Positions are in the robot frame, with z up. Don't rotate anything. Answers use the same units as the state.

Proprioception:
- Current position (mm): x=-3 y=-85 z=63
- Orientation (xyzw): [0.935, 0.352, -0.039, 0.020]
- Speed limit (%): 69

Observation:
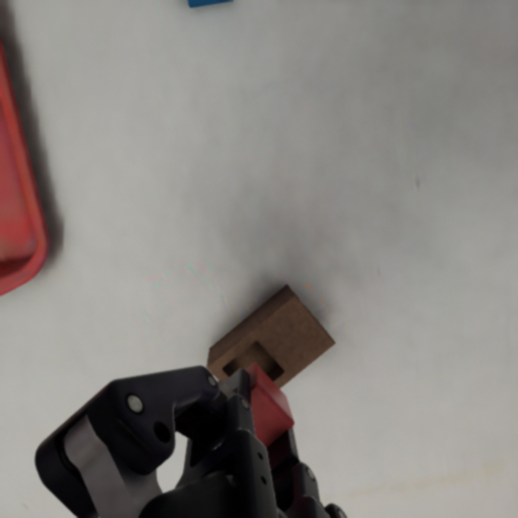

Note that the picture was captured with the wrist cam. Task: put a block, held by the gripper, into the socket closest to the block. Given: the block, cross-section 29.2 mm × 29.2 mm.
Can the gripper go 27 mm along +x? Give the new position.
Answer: x=24 y=-85 z=63

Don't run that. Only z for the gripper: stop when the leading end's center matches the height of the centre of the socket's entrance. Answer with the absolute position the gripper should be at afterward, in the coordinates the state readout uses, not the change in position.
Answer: x=-3 y=-85 z=39
